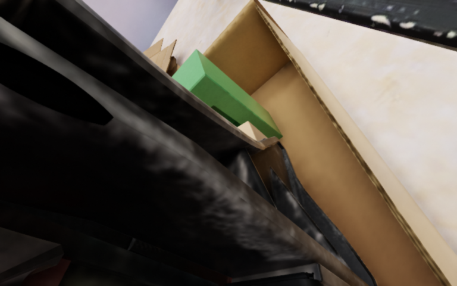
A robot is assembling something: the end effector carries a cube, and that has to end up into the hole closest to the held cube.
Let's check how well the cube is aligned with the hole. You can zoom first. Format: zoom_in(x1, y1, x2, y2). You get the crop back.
zoom_in(150, 50, 360, 260)
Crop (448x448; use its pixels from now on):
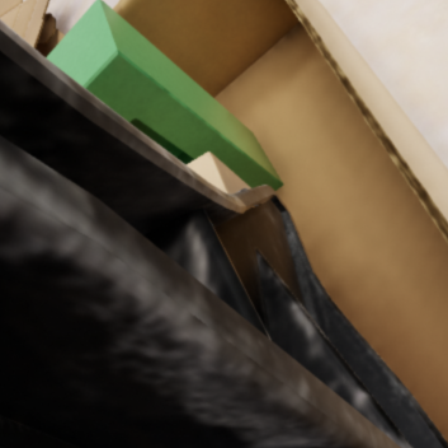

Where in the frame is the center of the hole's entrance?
(136, 183)

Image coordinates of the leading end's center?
(188, 197)

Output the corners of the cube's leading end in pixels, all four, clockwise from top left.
(114, 206), (209, 149), (253, 188), (171, 234)

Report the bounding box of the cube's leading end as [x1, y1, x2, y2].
[114, 149, 253, 234]

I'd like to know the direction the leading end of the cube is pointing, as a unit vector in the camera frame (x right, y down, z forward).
[-0.28, -0.83, 0.49]

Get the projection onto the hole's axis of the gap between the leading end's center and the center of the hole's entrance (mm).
16.0

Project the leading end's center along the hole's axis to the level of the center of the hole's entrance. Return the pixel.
(173, 160)

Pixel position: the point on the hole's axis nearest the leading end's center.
(147, 221)

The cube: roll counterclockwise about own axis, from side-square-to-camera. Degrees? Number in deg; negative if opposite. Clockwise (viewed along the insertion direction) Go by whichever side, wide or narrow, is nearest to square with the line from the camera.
+19.7

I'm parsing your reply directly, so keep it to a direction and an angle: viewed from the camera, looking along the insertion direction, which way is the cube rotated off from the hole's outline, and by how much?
clockwise 7.4°

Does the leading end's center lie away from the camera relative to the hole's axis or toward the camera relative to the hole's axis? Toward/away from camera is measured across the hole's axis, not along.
toward

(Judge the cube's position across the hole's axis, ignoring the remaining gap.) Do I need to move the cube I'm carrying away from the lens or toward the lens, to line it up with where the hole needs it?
I need to move it away from the lens.

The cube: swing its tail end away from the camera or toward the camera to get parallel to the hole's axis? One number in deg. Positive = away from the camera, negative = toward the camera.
-12.6

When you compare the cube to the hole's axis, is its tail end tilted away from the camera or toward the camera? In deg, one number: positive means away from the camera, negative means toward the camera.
+12.6

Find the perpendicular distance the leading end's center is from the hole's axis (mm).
13.9
